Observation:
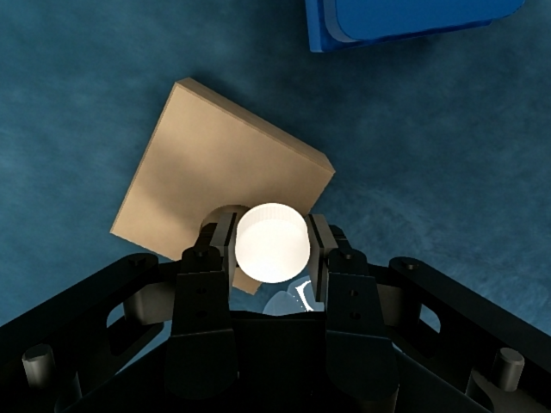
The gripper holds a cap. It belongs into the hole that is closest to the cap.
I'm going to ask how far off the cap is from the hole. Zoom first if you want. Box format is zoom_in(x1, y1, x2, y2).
zoom_in(150, 110, 400, 360)
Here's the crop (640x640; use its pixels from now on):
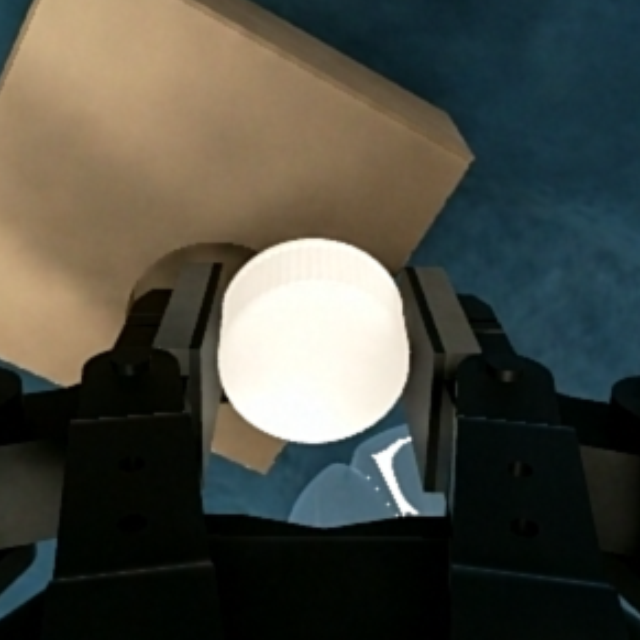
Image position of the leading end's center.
(312, 321)
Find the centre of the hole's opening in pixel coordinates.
(217, 325)
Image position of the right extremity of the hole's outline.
(308, 329)
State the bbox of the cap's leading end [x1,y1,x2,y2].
[221, 238, 403, 396]
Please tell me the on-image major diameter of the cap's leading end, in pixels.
182 px
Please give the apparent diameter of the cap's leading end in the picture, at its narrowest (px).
158 px
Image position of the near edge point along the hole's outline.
(219, 242)
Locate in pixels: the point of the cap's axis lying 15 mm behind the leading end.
(314, 368)
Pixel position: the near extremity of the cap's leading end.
(318, 238)
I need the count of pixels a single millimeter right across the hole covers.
5.5
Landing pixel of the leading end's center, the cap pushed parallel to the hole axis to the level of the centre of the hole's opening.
(311, 304)
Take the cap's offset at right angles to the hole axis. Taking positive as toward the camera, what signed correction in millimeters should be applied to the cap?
-5.3 mm
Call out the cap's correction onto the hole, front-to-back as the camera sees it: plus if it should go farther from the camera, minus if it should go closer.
+5.3 mm
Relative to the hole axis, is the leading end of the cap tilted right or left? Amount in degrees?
0°
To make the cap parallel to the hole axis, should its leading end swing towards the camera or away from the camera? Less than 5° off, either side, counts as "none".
none
